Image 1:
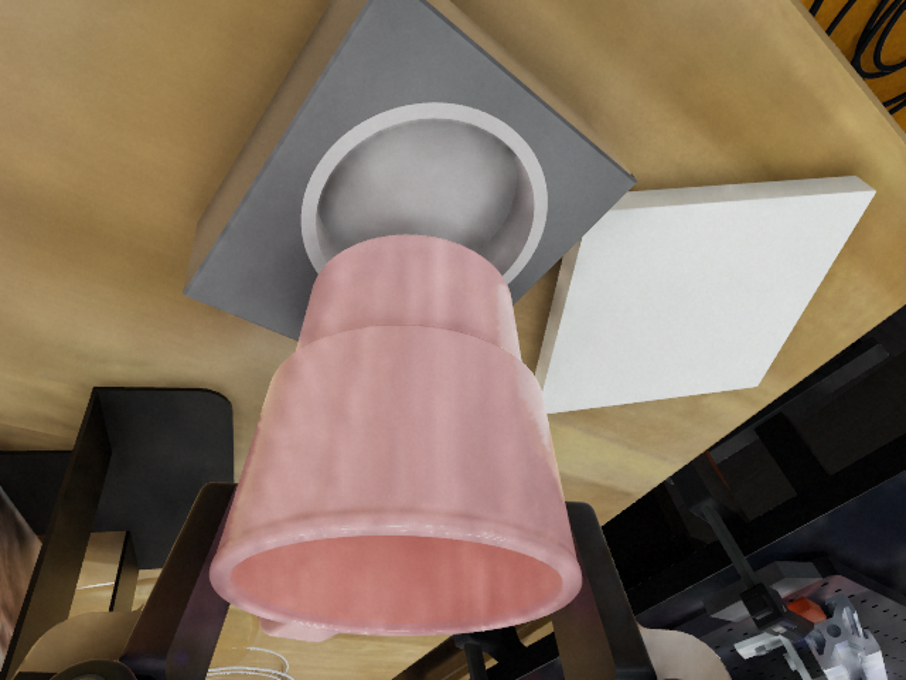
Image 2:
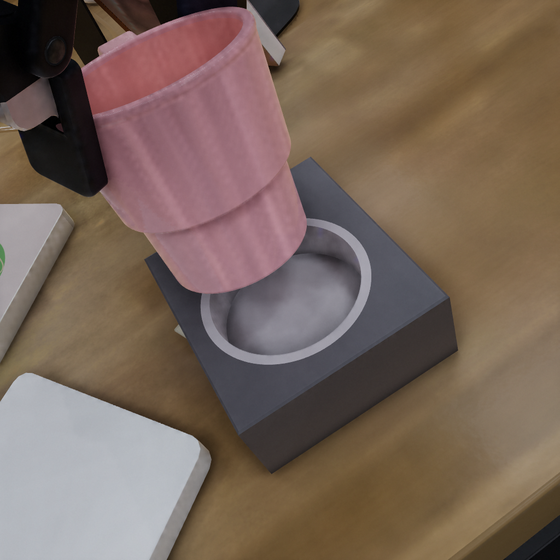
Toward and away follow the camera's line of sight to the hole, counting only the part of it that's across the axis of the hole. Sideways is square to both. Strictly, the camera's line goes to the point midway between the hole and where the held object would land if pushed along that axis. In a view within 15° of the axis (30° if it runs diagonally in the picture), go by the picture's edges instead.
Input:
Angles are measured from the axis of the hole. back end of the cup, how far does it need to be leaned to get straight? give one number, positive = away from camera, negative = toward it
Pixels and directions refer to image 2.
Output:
-13.4°

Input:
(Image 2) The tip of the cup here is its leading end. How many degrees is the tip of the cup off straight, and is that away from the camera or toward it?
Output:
13.4°, toward the camera

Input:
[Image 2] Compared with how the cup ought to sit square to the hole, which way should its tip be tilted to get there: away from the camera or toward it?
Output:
Away from the camera

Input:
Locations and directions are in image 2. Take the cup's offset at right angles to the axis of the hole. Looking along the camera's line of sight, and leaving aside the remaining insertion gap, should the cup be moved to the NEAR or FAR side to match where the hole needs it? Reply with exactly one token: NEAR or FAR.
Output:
NEAR

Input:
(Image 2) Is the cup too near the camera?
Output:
No

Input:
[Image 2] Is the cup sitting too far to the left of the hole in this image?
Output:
Yes
